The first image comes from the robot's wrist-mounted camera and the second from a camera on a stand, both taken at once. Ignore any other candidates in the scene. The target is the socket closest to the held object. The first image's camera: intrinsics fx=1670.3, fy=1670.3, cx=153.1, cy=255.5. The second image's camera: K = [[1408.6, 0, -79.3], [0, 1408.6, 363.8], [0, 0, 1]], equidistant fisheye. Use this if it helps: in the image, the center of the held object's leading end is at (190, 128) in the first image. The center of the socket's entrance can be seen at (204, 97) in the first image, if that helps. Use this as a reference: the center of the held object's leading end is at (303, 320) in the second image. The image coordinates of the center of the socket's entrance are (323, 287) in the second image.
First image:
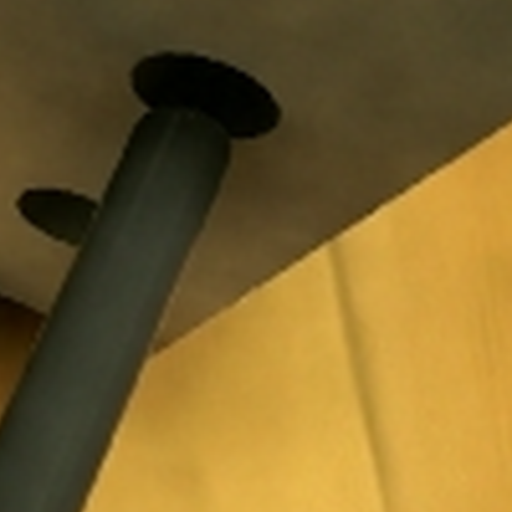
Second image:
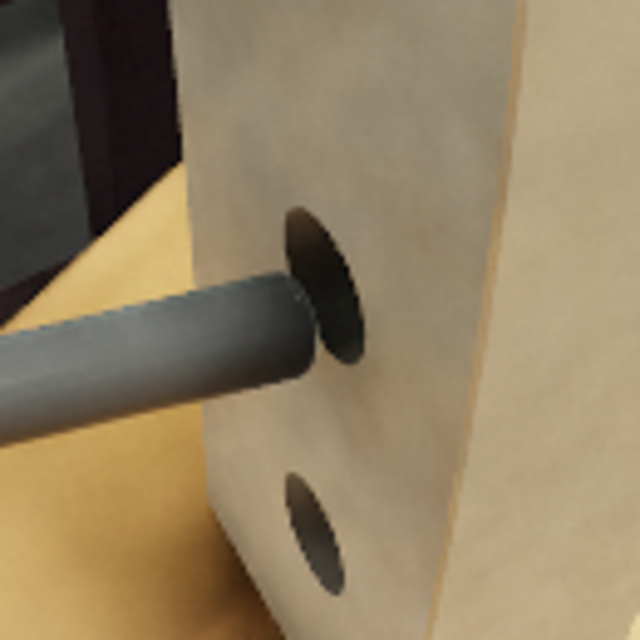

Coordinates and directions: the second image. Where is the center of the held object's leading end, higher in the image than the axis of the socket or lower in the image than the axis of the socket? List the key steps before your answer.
Leading end at (303, 320), socket at (323, 287)
Gap along the axis ≈ 2.5 mm
Pushed straight in, it lands at (324, 312)
Its miss has a component of 24.2 px toward the bottom of the picture
Scale that way ≈ 9.88 px/mm
Offset = 24.2 / 9.88 = 2.4 mm
Answer: lower
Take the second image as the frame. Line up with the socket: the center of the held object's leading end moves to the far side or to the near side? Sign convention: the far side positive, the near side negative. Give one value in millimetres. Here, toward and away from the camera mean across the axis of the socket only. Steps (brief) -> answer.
The second image: leading end at (303, 320), socket at (323, 287)
The first image: leading end at (190, 128), socket at (204, 97)
Let g be the gap along the axis, d the offset away from the second image's camera, and s the offset downward in the second image
s ≈ 2.5 mm
In the second image it looks 3.1 mm out along the axis: 0.94 g + 0.34 d = 3.1
In the first image it looks -0.4 mm across the axis (right is positive): -0.81 d + 0.59 s = -0.4
Solving: g = 2.5 mm, d = 2.3 mm
Answer: -2.3
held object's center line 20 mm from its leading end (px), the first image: (127, 273)
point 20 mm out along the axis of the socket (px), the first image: (152, 254)
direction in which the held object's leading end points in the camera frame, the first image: [0.34, -0.80, 0.49]
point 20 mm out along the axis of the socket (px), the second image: (143, 355)
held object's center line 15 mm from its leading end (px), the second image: (164, 354)
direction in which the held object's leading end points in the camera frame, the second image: [0.97, -0.23, 0.06]
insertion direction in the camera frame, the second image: [0.94, -0.35, 0.06]
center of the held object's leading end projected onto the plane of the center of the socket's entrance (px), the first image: (196, 110)
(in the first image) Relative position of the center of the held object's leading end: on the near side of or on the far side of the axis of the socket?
far side
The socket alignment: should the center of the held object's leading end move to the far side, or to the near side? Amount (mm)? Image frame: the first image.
3.3 mm to the near side
